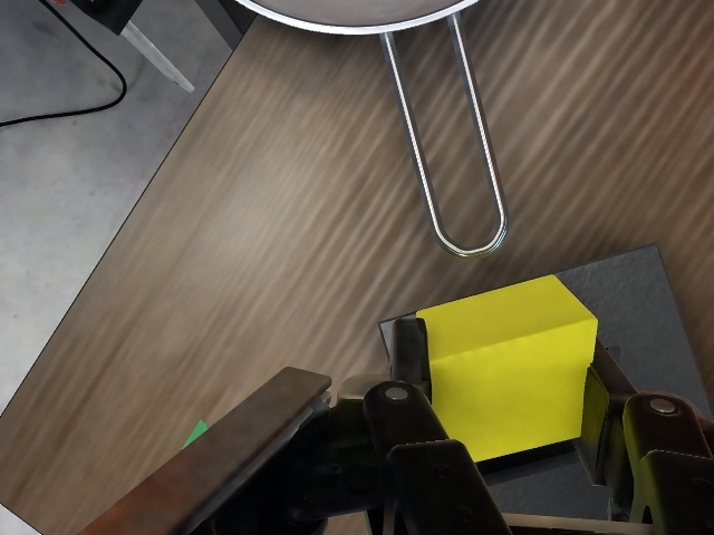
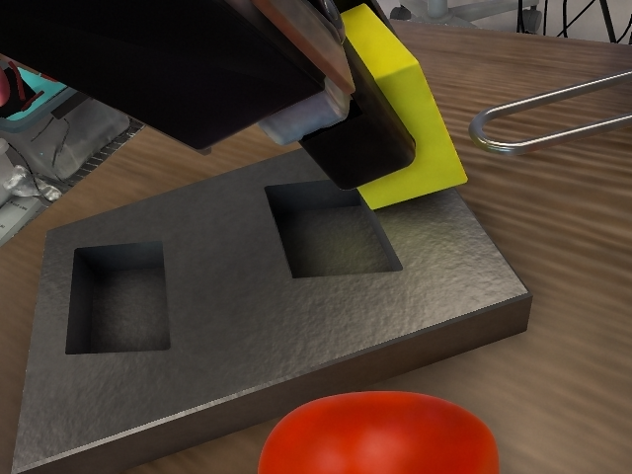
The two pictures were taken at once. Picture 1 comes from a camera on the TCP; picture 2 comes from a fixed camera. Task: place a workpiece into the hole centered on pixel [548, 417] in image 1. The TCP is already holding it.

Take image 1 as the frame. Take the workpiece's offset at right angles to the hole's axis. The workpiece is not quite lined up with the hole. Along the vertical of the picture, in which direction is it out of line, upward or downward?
Upward
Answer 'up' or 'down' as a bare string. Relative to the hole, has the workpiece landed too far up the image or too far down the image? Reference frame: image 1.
up
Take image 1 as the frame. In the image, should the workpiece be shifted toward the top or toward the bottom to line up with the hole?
Toward the bottom
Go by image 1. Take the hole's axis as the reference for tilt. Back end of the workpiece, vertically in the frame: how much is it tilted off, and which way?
17°, down
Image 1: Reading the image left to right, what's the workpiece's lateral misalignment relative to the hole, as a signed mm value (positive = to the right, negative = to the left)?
-19.1 mm
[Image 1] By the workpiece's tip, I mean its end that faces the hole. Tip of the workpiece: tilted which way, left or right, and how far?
2° to the left
